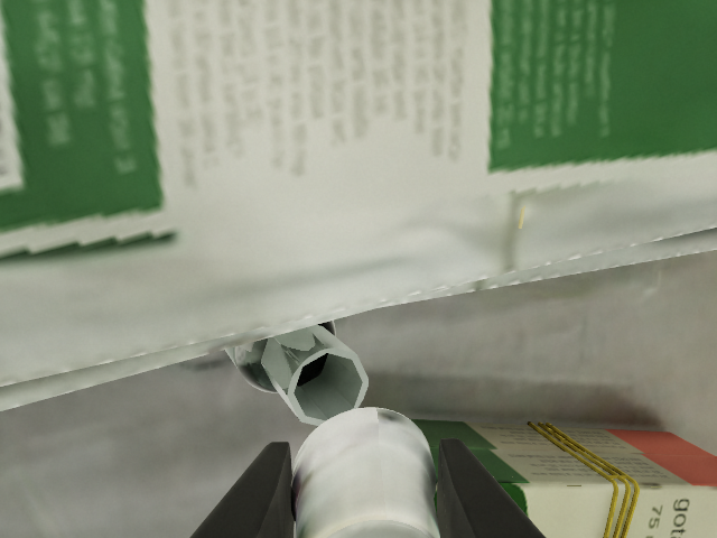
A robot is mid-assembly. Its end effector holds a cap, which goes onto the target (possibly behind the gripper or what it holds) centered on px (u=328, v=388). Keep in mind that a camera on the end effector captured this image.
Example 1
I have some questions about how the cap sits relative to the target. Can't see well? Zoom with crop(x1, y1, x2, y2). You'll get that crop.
crop(100, 198, 440, 538)
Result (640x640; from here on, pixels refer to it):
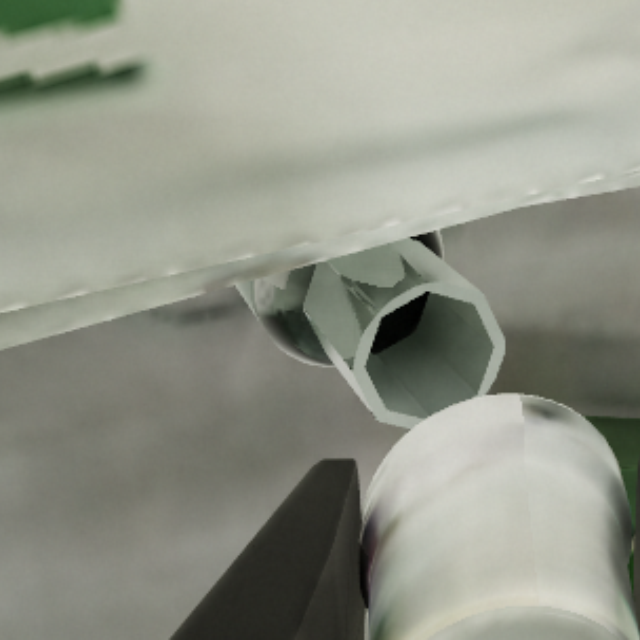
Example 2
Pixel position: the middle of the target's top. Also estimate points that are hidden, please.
(430,357)
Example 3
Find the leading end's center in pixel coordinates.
(491,508)
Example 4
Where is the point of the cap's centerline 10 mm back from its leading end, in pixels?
(496,570)
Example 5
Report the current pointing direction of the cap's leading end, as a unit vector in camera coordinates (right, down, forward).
[-0.03, -0.22, 0.97]
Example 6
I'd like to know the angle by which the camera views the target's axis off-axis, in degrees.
25
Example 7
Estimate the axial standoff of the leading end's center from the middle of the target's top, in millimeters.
37
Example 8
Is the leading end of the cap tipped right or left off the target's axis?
right
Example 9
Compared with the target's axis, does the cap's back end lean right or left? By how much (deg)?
17° left
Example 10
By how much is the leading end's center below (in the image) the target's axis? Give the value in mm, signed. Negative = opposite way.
0
